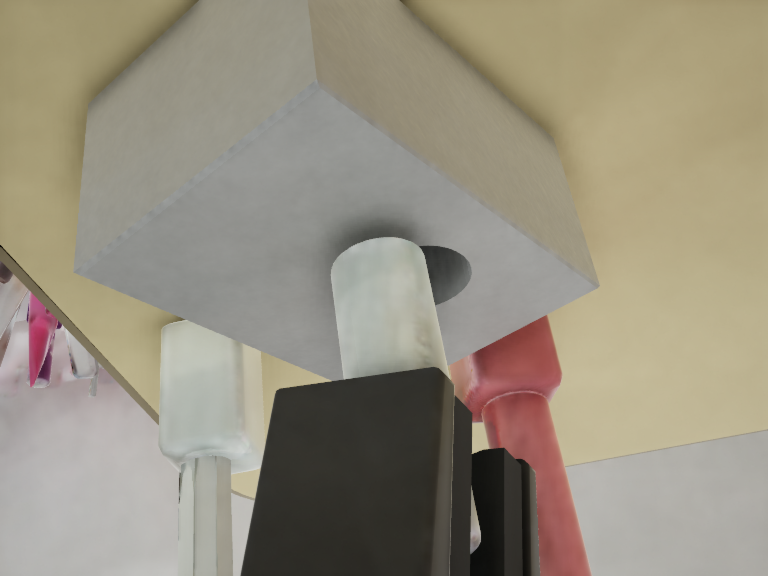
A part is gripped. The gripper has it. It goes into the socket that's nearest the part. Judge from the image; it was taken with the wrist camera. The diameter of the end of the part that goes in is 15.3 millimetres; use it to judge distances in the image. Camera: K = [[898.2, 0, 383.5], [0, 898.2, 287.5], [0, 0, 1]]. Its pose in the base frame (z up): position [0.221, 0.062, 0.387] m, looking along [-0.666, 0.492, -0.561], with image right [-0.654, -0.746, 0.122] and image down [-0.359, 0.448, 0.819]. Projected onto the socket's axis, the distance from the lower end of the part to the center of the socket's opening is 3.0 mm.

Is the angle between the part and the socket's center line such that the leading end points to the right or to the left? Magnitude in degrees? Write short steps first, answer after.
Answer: Leading end at (376, 259)
10 mm back along its center line: (386, 312)
If it were straight, that would be at (384, 313)
The difference has a component of 1.8 px to the right
At about 6.66 px/mm, that's 1.8 / 6.66 = 0.3 mm
Its tail end leans asin(0.3 / 10) = 2° that way, so its leading end points to the left
So: 2° left

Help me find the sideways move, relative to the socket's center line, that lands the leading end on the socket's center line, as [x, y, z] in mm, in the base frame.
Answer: [-13.0, 1.6, 0.0]

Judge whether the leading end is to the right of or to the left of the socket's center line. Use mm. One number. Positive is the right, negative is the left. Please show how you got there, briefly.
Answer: Leading end at (376, 259), socket at (418, 279)
Gap along the axis ≈ 3.0 mm
Pushed straight in, it lands at (374, 244)
Its miss has a component of 37.7 px to the left
Scale that way ≈ 6.12 px/mm
Offset = 37.7 / 6.12 = 6.2 mm
So: -6.2

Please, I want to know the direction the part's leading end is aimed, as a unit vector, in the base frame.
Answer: [0.01, 0.02, -1.00]

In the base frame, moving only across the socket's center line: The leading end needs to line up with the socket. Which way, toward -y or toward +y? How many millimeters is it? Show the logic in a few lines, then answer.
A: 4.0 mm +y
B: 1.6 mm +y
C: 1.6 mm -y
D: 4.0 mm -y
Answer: Move to the right ≈ 6.2 mm, along [-0.58, -0.82, 0.00]
Move further from the camera ≈ 11.5 mm, along [-0.82, 0.58, 0.00]
y: 6.2 × -0.82 + 11.5 × 0.58 = 1.6 mm
So: B

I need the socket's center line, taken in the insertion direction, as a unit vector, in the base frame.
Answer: [0.00, 0.00, -1.00]

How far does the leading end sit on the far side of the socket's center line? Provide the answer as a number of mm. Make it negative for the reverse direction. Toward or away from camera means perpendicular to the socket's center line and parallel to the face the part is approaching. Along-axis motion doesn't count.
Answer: -11.5

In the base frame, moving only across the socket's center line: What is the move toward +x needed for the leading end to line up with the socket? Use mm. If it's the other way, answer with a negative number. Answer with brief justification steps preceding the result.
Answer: Move to the right ≈ 6.2 mm, along [-0.58, -0.82, 0.00]
Move further from the camera ≈ 11.5 mm, along [-0.82, 0.58, 0.00]
x: 6.2 × -0.58 + 11.5 × -0.82 = -13.0 mm
So: -13.0
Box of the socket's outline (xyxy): [364, 245, 471, 309]
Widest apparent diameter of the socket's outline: 109 px
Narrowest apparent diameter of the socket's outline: 62 px
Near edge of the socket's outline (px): (414, 246)
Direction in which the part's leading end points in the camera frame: [-0.15, -0.81, 0.56]
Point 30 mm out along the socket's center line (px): (447, 441)
